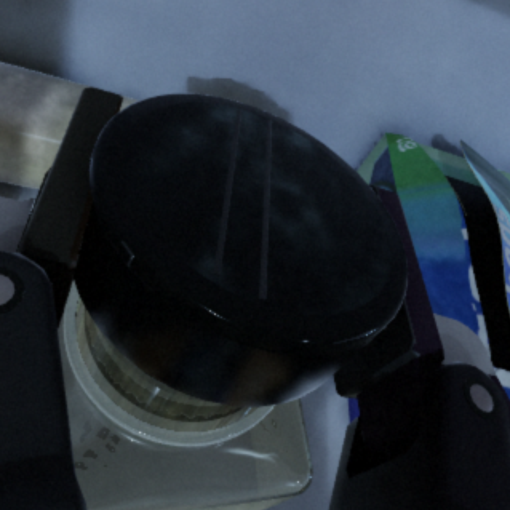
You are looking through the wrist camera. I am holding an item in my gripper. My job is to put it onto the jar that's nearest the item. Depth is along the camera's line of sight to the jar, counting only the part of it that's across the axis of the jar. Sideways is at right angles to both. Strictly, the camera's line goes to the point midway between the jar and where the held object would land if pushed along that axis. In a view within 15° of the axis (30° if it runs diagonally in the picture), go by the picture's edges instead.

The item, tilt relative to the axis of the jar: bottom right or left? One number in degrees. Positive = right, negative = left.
-1

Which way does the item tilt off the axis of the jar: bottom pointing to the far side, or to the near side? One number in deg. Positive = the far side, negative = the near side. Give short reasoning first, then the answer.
If it were straight, the item would be seen about 37° from end-on
It's seen about 46° from end-on
Its upper end leans 46 - 37 = 9° to the far side, so its bottom points to the near side
Final answer: -9

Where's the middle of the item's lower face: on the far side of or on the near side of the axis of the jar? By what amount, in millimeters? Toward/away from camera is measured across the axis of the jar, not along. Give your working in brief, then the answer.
Bottom at (220, 264), jar at (206, 285)
Gap along the axis ≈ 13.7 mm
Pushed straight on, it lands at (200, 299)
Its miss has a component of 14.9 px to the near side
Scale that way ≈ 4.01 px/mm
Offset = 14.9 / 4.01 = 3.7 mm
Final answer: 3.7 mm to the near side
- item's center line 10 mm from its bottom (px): (242, 229)
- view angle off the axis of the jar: 34 degrees
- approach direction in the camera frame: [-0.32, 0.60, 0.73]
